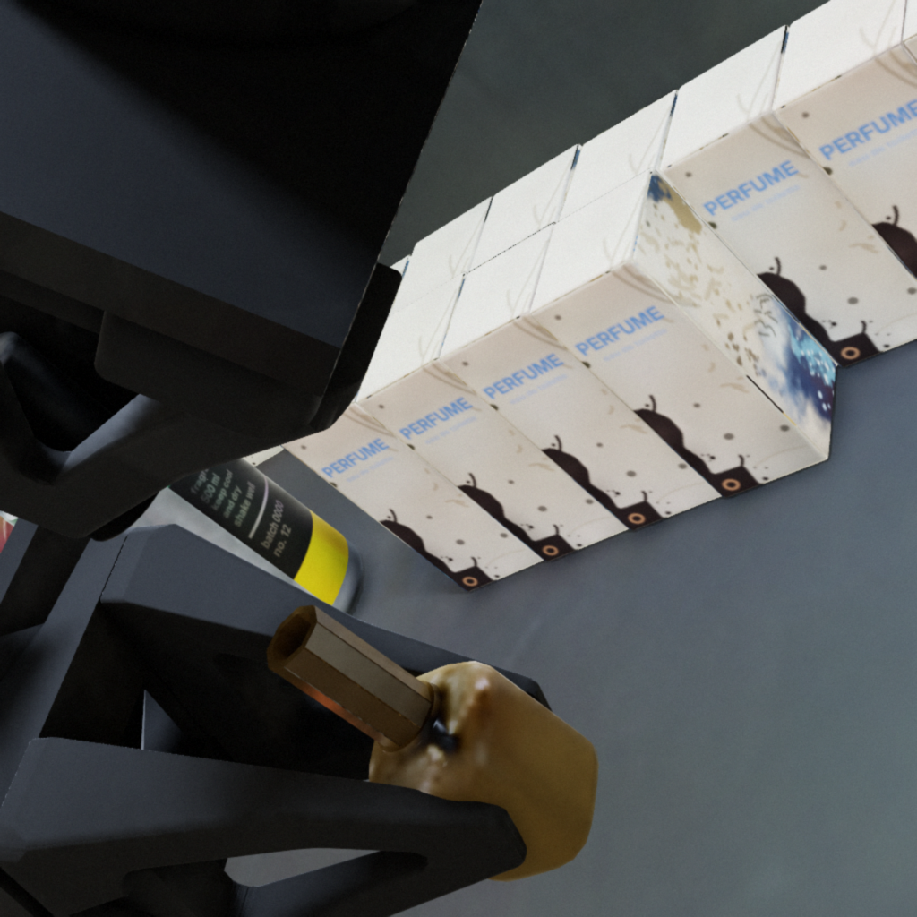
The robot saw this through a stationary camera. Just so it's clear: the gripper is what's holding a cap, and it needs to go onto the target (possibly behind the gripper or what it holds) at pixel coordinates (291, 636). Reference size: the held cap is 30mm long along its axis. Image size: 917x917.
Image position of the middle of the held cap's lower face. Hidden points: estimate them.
[132, 500]
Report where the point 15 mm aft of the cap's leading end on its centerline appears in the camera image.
[53, 437]
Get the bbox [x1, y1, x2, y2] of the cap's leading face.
[94, 458, 170, 544]
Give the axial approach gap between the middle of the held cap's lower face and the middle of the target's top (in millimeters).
33.3 mm
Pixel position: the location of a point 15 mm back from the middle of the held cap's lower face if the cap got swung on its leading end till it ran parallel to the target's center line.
[49, 441]
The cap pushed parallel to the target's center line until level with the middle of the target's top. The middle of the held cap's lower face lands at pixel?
[298, 620]
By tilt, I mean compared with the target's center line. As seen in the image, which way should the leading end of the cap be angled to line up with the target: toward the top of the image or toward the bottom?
top
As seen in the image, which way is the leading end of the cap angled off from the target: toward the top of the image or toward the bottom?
bottom
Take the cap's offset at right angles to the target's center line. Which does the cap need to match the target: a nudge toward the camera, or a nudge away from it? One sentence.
It needs a nudge toward the camera.
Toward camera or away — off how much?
1.2 mm away from the camera.
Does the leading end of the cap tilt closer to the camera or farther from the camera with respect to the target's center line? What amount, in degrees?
farther, 2.1 degrees
